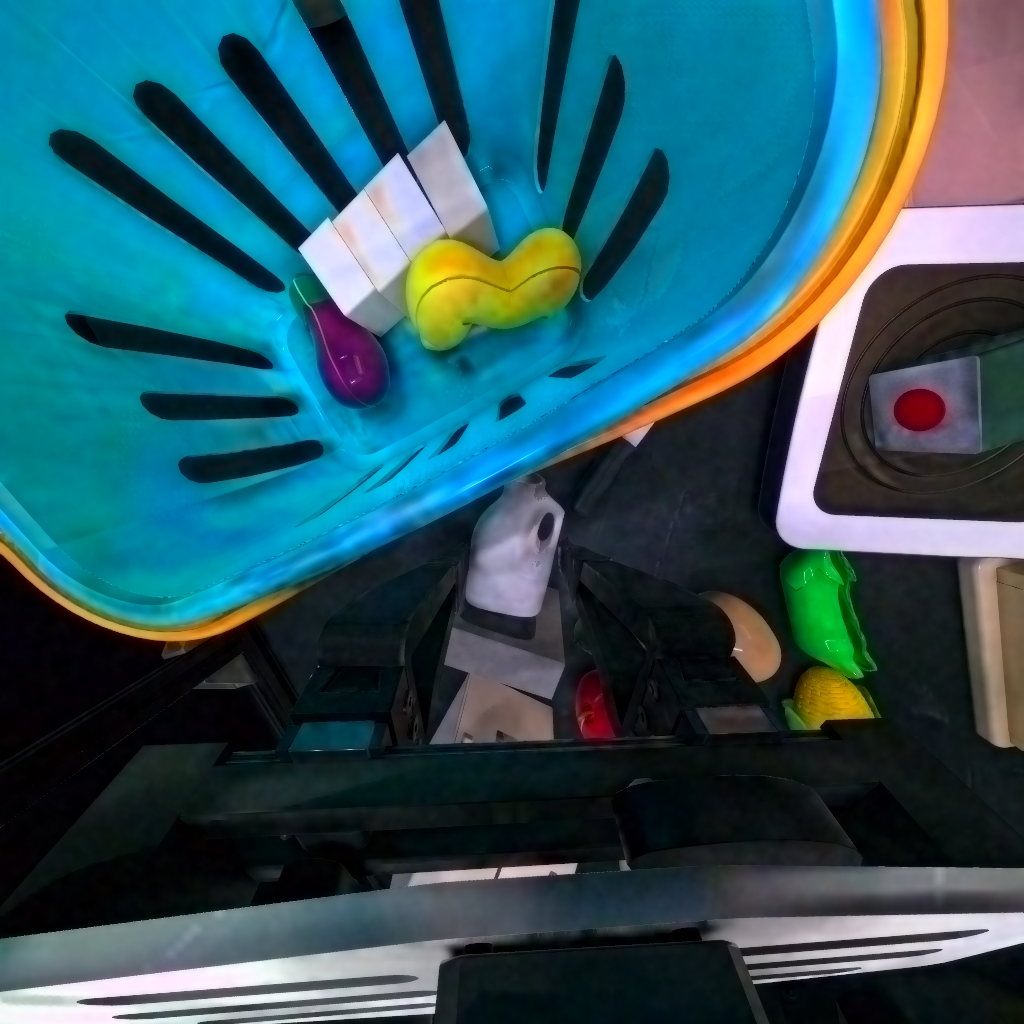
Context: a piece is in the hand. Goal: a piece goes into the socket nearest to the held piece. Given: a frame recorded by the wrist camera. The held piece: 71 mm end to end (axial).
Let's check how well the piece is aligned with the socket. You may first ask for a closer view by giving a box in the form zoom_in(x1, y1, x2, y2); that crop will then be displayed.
zoom_in(390, 410, 660, 680)
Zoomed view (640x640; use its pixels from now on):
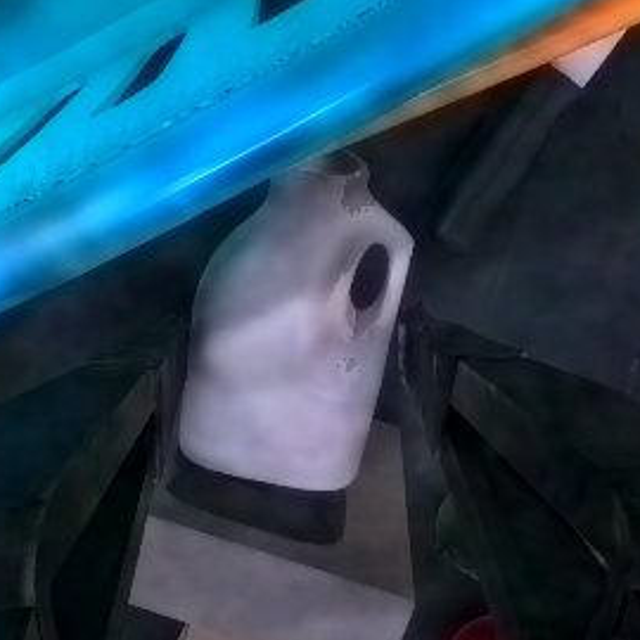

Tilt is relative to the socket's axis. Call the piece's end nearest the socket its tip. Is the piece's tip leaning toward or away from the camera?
It's leaning away from the camera.

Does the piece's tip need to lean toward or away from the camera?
It needs to lean toward the camera.
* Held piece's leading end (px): (270, 439)
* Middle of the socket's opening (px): (258, 485)
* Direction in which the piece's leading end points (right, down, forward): [-0.15, 0.88, 0.46]
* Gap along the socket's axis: 12.6 mm
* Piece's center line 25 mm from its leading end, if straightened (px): (300, 344)
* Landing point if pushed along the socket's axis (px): (256, 485)
